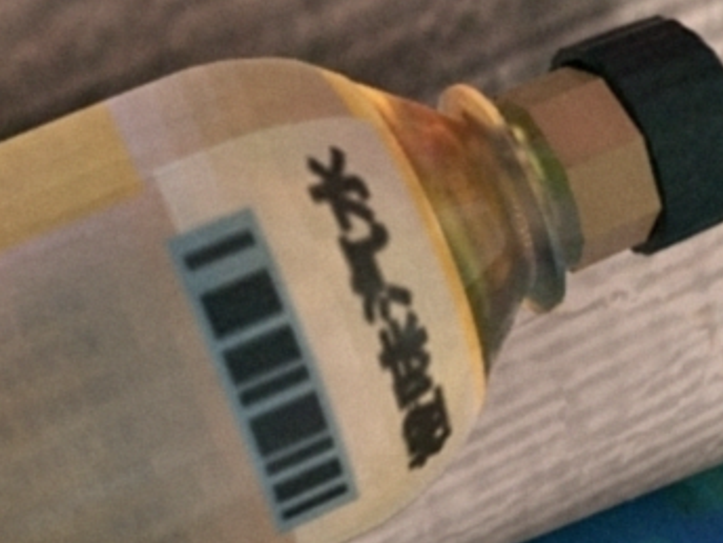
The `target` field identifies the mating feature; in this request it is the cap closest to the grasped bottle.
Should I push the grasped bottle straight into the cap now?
No. Shift the grasped bottle 0.0024 m further from the camera. Then push it straight in.

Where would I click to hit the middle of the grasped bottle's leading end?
[605, 152]

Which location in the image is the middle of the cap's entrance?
[603, 151]

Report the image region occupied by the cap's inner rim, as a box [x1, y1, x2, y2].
[554, 59, 657, 243]

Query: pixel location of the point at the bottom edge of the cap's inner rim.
[643, 243]

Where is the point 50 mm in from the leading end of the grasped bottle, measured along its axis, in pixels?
[274, 294]

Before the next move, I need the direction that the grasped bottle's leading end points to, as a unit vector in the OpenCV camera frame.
[0.91, -0.36, 0.21]

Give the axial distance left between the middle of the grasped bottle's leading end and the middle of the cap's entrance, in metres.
0.0008 m

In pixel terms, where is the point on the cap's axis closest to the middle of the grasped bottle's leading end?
[598, 153]

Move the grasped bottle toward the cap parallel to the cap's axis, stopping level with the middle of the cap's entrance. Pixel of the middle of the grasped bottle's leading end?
[610, 150]
